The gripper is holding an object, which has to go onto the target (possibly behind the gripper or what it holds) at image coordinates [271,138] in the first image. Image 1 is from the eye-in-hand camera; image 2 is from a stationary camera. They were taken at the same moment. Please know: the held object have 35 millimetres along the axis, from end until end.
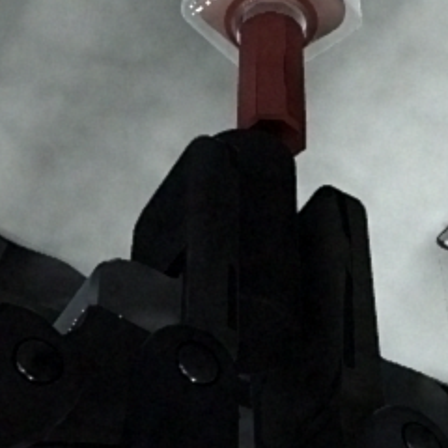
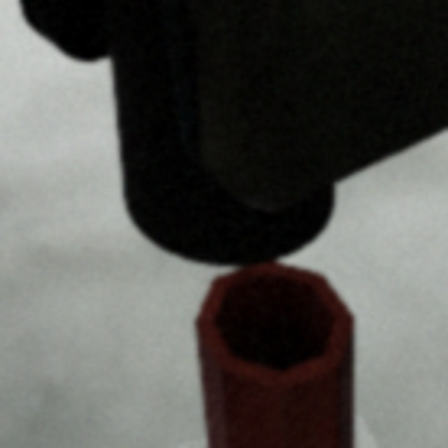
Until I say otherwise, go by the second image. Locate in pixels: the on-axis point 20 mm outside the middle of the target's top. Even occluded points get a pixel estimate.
(264, 134)
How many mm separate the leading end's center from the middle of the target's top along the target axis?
9.7 mm
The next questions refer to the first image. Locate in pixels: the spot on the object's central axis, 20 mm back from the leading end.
(242, 257)
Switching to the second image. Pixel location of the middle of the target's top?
(273, 319)
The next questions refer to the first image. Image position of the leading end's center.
(244, 166)
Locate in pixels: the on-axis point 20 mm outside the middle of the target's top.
(272, 228)
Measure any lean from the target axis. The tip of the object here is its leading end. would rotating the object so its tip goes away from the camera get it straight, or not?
no
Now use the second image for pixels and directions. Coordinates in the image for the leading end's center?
(227, 193)
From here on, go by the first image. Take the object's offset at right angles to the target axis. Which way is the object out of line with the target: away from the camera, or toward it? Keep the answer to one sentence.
It is out of line toward the camera.
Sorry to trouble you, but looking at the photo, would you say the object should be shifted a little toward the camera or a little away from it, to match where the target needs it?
away
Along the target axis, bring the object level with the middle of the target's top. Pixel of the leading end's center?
(245, 124)
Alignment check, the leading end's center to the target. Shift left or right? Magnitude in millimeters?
right, 4.5 mm
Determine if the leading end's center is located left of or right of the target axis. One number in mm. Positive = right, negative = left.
-4.5
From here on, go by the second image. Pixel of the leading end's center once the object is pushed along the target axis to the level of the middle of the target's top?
(233, 275)
